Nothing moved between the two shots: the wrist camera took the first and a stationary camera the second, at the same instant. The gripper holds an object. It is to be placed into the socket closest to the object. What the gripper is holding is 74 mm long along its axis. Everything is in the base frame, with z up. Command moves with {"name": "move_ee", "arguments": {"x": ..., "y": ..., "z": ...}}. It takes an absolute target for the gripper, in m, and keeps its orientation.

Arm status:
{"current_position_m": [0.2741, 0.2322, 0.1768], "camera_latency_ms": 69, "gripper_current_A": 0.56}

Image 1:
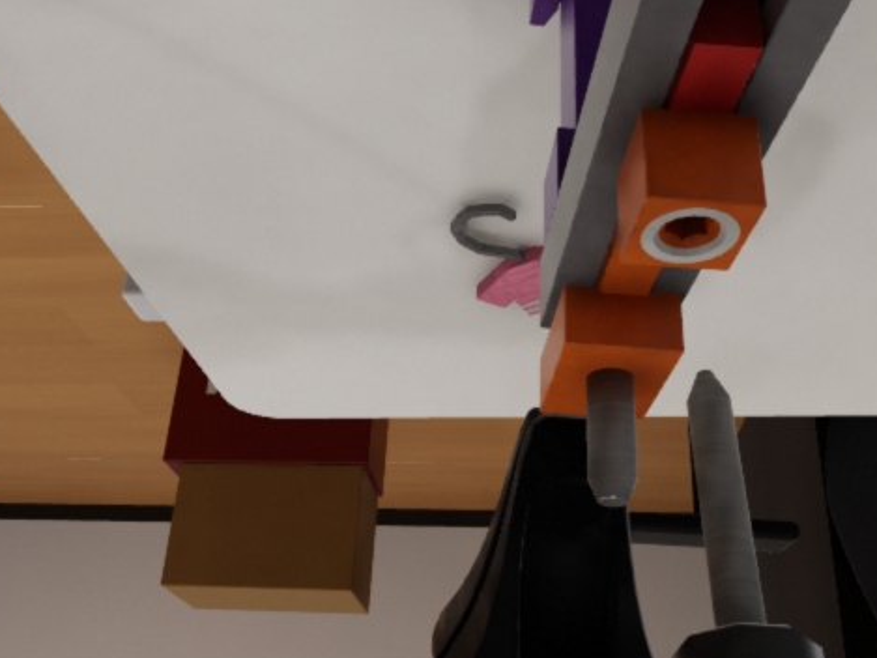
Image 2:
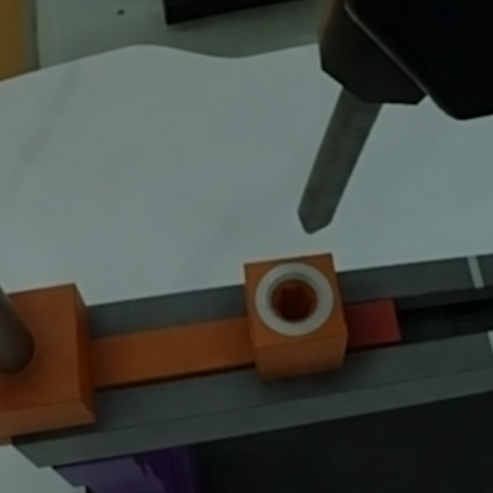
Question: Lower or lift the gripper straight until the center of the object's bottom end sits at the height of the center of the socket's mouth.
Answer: {"name": "move_ee", "arguments": {"x": 0.2741, "y": 0.2322, "z": 0.1522}}
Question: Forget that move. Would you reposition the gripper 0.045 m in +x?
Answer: {"name": "move_ee", "arguments": {"x": 0.3191, "y": 0.2322, "z": 0.1768}}
